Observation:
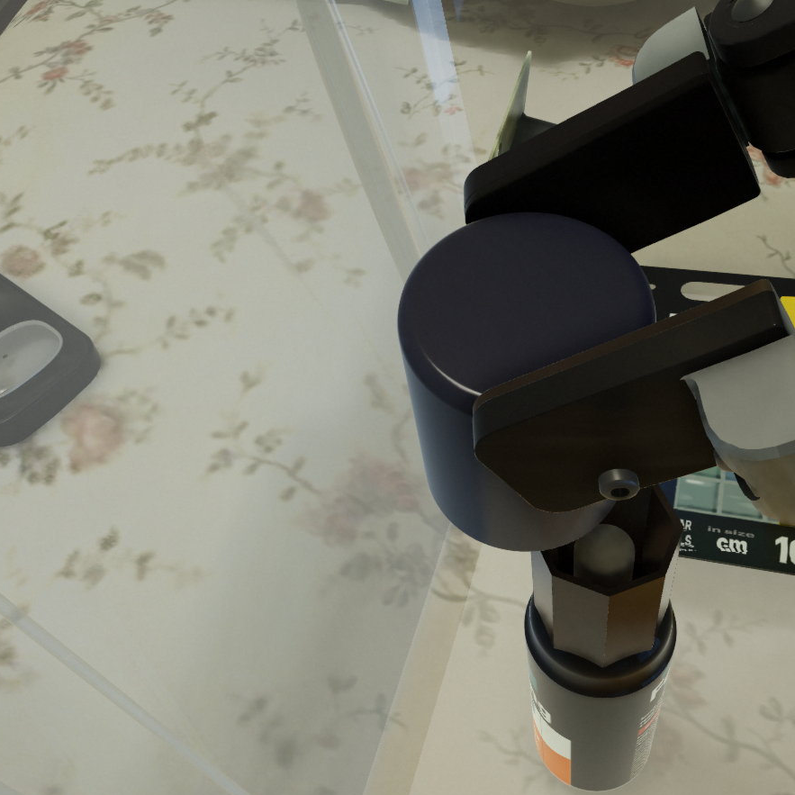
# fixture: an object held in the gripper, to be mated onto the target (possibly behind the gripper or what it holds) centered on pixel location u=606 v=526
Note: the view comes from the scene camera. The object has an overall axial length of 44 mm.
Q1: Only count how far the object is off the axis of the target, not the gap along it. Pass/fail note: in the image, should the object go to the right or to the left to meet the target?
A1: To the right
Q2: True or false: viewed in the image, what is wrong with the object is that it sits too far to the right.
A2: False
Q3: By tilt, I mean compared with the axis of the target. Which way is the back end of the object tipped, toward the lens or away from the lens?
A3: Toward the lens
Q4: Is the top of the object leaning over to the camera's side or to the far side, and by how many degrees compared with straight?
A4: To the camera's side, 8 degrees.
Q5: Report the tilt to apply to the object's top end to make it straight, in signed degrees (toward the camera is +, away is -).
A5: -8°
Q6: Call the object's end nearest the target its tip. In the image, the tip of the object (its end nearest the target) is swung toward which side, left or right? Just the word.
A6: left
